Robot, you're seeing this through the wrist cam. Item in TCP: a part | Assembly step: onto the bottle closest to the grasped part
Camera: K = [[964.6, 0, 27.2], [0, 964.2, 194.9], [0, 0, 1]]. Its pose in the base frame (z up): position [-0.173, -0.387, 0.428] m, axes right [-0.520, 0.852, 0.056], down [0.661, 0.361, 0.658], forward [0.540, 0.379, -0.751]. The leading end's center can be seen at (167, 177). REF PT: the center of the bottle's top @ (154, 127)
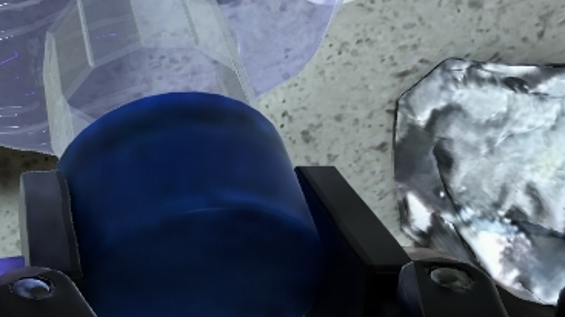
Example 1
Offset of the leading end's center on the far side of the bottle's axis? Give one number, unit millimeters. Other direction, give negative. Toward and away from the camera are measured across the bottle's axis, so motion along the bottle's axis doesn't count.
9.6
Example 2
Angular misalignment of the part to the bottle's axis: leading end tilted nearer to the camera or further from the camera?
nearer
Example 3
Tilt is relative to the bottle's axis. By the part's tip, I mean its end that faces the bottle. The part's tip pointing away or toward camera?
toward
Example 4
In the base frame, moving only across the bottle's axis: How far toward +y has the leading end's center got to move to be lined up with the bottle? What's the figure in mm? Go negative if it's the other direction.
-7.1
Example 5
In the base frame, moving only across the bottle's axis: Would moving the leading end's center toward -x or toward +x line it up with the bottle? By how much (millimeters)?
-x, 6.5 mm
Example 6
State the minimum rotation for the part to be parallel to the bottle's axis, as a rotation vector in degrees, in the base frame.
[4, -4, 0]
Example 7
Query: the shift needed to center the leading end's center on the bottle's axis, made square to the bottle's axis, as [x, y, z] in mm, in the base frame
[-6.5, -7.1, 0.0]
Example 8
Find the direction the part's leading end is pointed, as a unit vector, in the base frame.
[-0.08, -0.07, -0.99]
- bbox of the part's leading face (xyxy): [50, 87, 283, 252]
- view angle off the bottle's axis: 39 degrees
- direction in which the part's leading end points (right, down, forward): [-0.08, -0.73, 0.68]
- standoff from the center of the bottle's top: 2.6 mm
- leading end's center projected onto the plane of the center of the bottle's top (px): (164, 168)
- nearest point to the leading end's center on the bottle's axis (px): (156, 136)
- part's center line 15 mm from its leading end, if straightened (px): (181, 235)
